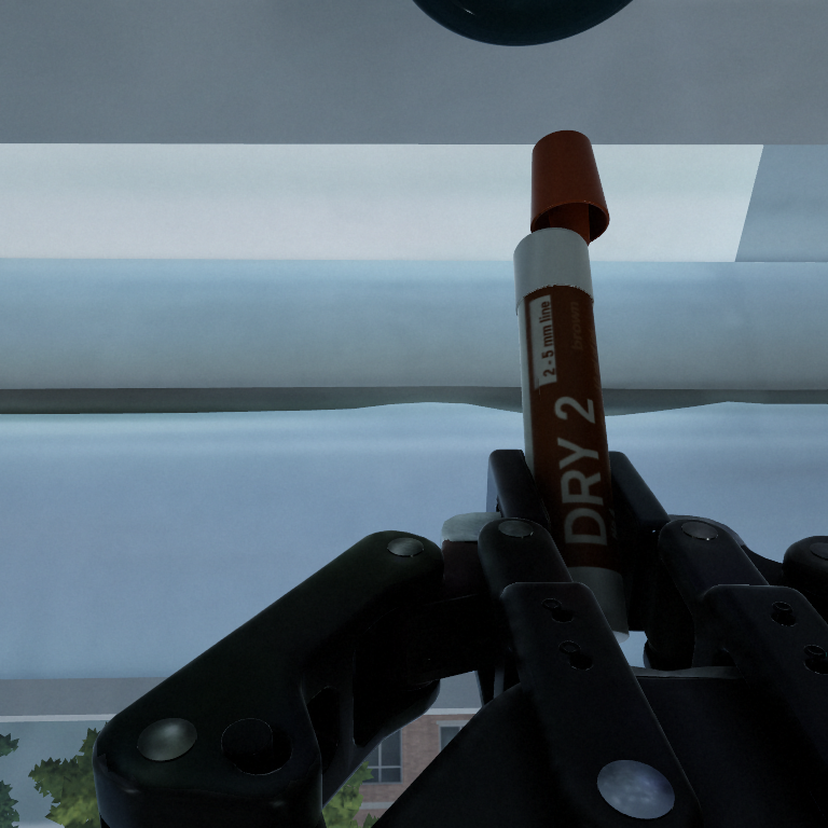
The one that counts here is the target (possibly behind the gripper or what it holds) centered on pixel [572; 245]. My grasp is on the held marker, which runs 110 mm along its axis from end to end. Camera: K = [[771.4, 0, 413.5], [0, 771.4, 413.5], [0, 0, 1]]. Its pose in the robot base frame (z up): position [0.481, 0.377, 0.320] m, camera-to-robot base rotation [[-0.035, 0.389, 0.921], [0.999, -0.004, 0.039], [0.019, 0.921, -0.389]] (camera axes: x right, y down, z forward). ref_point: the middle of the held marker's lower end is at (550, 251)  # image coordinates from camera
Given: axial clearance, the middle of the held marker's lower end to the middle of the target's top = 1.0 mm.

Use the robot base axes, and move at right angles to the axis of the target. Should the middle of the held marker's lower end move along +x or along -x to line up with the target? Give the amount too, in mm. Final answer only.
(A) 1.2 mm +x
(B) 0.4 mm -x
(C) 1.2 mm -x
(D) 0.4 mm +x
C

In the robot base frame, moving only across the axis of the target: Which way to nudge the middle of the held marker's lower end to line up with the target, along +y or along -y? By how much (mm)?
5.1 mm +y

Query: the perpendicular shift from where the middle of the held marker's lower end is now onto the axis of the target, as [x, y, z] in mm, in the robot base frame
[-1.2, 5.1, 0.0]

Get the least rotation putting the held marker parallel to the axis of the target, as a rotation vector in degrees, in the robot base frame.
[-2, 6, 0]

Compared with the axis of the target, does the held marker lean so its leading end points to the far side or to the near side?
far side

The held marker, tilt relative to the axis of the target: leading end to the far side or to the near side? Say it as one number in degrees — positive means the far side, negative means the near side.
6

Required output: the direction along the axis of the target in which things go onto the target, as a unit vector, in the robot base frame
[0.00, 0.00, -1.00]

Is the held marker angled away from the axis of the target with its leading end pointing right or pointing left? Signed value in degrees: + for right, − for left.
1
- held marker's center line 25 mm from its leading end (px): (557, 338)
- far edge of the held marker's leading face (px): (553, 274)
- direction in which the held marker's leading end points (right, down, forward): [0.02, -0.88, 0.48]
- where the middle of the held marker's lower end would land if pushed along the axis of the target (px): (549, 248)
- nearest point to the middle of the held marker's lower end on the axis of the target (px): (572, 248)
